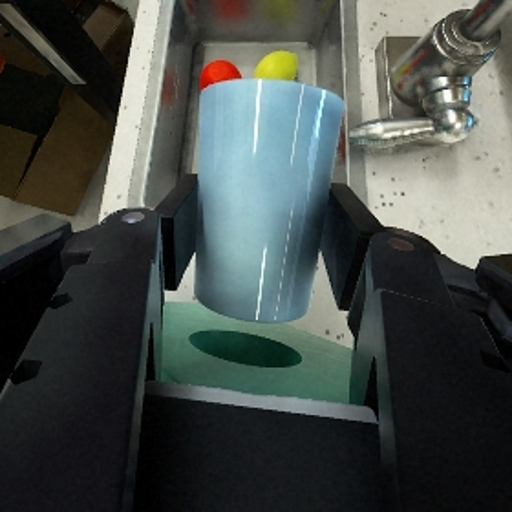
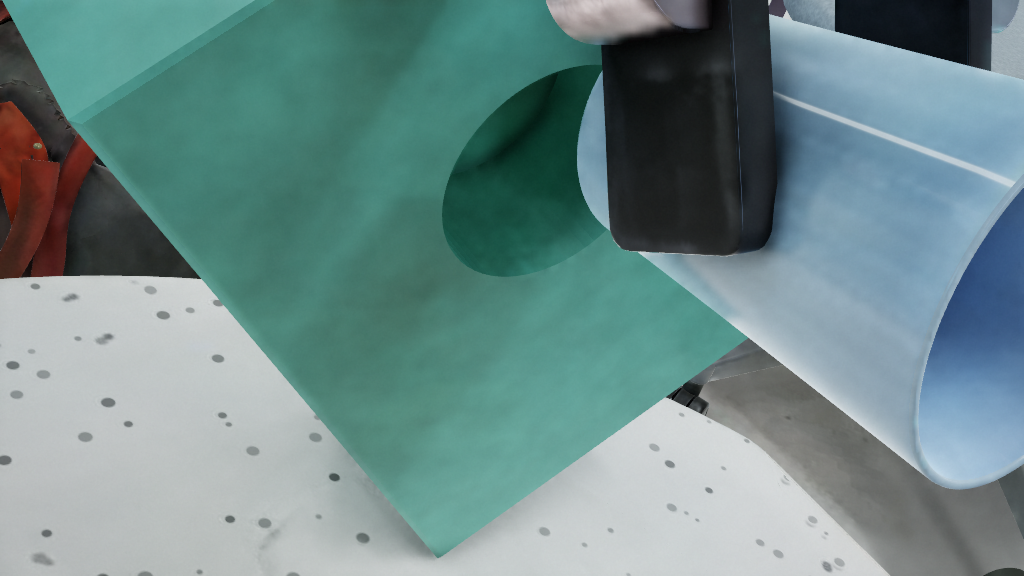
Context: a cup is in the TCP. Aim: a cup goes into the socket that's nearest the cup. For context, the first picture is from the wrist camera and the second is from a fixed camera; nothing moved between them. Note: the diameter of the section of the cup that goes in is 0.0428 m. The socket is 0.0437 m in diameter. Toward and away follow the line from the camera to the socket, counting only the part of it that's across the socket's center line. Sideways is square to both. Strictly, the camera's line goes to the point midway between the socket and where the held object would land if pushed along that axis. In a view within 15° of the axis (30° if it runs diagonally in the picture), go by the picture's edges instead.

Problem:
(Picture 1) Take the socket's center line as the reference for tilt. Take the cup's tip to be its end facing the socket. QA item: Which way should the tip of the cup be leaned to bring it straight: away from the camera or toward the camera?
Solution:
The tip should be leaned 13° toward the camera.

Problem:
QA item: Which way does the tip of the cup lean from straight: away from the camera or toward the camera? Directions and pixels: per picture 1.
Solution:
The tip leans 13° away from the camera.

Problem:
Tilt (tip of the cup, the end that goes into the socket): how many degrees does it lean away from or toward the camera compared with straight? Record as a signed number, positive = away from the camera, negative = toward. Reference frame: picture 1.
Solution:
13°

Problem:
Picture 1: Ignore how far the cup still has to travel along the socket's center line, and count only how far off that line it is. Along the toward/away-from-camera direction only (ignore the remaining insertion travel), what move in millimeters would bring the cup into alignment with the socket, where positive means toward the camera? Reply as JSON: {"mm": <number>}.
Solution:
{"mm": -23.4}

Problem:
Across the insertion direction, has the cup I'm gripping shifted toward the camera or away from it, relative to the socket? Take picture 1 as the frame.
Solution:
It has shifted toward the camera.
